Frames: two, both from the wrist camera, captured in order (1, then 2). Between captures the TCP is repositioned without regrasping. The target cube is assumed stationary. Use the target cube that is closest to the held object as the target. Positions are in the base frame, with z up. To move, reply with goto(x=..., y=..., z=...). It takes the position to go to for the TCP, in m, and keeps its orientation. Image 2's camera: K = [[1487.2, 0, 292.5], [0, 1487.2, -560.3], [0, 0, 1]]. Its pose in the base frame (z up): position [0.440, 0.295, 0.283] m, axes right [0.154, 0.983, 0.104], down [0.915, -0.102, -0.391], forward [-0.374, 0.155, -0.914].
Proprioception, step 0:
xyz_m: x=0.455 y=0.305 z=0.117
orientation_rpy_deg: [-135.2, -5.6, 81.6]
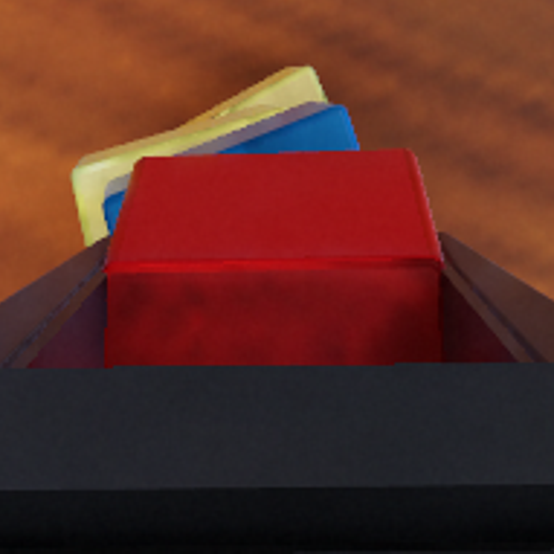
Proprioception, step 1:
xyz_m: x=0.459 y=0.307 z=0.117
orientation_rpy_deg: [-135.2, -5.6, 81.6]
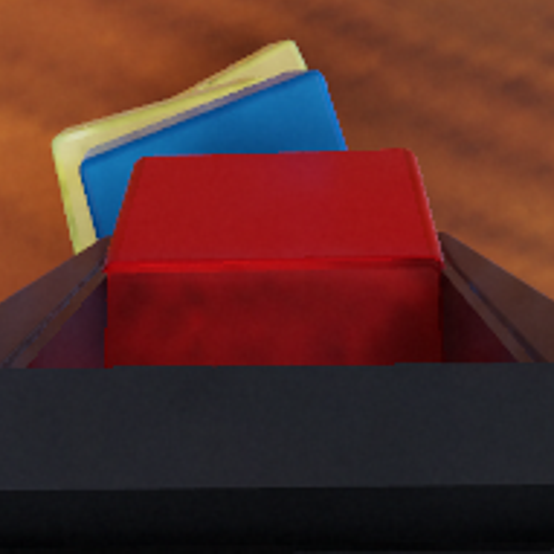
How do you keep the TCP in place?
goto(x=0.459, y=0.307, z=0.117)
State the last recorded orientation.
[-135.2, -5.6, 81.6]
